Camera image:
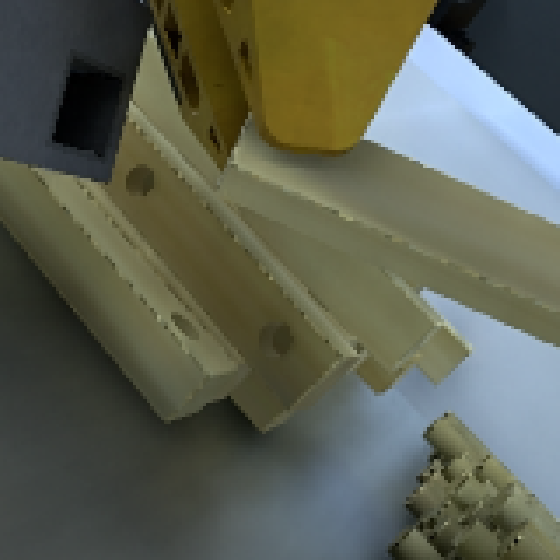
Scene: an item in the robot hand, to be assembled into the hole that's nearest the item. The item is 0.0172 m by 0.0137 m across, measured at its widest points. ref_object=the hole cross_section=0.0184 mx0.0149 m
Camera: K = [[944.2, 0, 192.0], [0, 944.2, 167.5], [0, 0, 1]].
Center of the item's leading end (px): [236, 144]
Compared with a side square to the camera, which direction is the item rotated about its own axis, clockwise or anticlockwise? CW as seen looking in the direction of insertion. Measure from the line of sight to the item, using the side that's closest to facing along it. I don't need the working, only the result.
Clockwise
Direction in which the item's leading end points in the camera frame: [-0.91, -0.41, 0.02]
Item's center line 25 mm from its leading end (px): [374, 206]
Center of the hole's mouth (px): [89, 109]
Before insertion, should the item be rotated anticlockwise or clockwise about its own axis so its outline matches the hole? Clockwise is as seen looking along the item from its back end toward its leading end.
Anticlockwise
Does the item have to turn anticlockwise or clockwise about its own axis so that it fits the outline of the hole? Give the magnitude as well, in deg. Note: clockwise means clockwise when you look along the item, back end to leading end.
18° anticlockwise
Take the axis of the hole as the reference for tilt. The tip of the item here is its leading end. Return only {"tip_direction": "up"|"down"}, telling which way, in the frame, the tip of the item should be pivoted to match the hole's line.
{"tip_direction": "down"}
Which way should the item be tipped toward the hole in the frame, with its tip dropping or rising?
dropping
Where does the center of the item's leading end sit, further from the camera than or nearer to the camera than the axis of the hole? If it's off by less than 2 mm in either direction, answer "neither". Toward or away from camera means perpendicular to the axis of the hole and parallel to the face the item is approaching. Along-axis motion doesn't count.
neither
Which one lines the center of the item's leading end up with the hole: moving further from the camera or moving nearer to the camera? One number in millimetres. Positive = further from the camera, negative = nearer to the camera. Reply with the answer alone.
0
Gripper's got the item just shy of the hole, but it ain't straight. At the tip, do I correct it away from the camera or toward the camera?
Away
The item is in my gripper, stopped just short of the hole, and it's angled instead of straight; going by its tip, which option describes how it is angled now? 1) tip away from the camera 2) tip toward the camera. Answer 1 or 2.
2
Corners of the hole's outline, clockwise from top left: [73, 56], [123, 79], [103, 157], [51, 141]
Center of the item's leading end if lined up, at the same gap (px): [236, 140]
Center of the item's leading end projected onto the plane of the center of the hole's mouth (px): [89, 112]
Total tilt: 26°
